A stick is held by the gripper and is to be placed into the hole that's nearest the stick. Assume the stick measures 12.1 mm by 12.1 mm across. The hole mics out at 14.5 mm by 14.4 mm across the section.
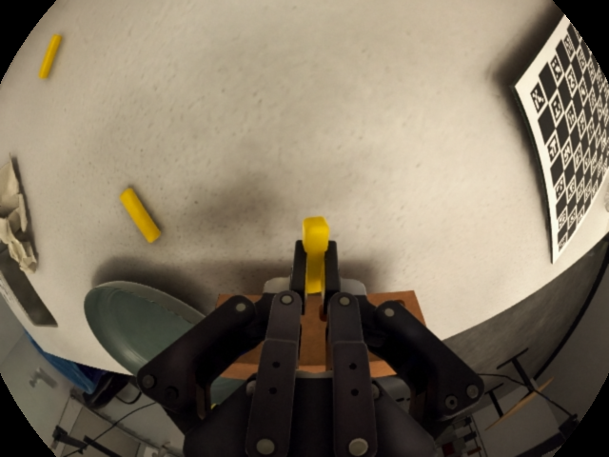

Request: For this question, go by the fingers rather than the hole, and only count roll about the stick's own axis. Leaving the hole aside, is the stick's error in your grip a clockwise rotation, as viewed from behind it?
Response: No

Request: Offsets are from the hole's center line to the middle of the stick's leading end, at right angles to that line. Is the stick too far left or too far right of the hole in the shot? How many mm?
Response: Left, 12.8 mm

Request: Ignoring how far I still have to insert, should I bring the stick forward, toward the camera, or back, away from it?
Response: I should bring it forward.

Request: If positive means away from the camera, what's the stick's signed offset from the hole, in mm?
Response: +5.8 mm

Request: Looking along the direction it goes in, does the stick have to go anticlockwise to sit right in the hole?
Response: No

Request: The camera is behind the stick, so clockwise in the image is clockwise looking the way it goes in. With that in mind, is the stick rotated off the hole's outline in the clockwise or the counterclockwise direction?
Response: It's rotated off in the counterclockwise direction.
